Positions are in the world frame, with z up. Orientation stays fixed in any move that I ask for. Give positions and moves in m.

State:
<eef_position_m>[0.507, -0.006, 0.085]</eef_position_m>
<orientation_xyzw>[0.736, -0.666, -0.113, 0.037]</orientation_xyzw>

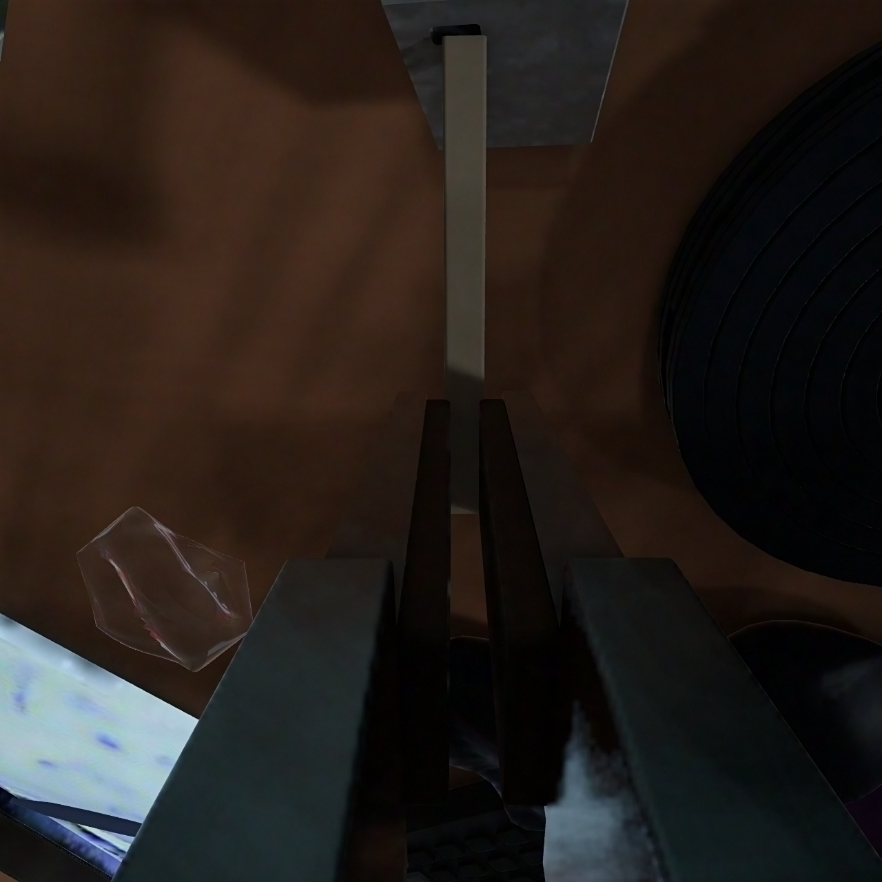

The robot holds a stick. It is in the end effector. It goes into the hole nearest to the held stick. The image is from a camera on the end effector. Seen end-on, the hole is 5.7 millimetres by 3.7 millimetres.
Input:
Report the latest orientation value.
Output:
[0.736, -0.666, -0.113, 0.037]

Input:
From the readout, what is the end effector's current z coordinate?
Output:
0.085 m
